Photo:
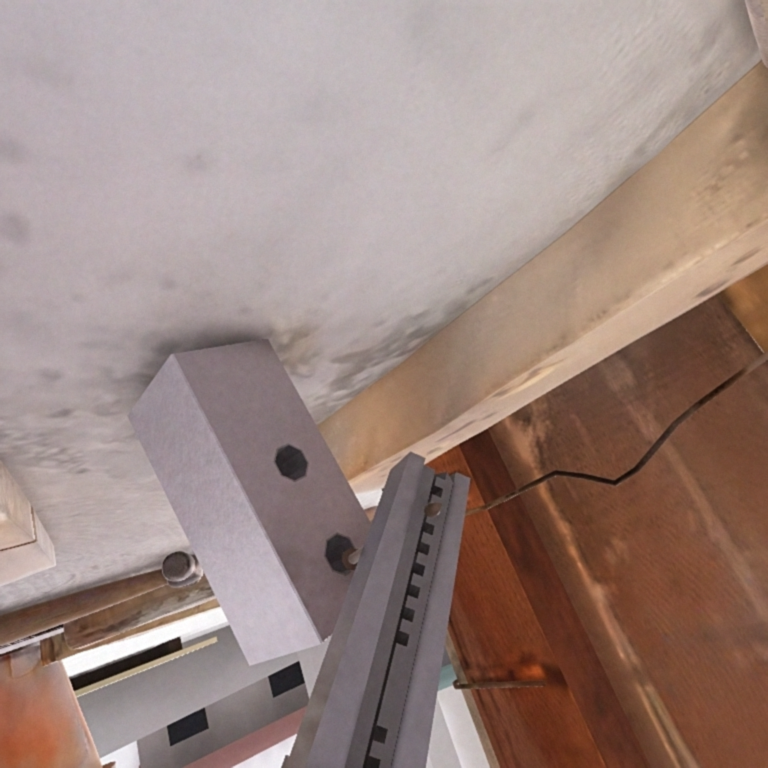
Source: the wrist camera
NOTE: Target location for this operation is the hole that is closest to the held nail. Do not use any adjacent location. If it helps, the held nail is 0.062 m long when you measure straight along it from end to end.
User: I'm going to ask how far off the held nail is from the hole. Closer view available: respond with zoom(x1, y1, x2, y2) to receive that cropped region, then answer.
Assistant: zoom(290, 530, 390, 630)
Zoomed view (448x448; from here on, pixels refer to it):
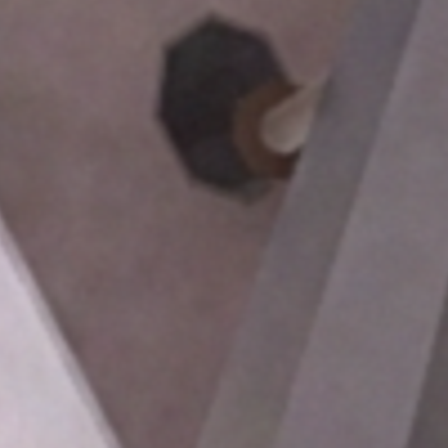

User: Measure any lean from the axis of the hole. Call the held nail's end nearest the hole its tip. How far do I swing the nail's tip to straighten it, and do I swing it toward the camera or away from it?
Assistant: 22°, toward the camera

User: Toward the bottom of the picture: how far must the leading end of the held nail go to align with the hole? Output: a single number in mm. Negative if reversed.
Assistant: -2.8

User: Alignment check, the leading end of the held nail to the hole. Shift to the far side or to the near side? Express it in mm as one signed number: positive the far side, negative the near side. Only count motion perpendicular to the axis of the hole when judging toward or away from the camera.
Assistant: -0.1
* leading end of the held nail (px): x=276, y=133
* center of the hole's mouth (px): x=229, y=106
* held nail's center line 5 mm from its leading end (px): x=297, y=119
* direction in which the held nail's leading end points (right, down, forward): [-0.33, 0.47, 0.82]
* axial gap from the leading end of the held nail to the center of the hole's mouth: 3.4 mm
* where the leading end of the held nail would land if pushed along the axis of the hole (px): x=246, y=146
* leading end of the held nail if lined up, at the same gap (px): x=259, y=92
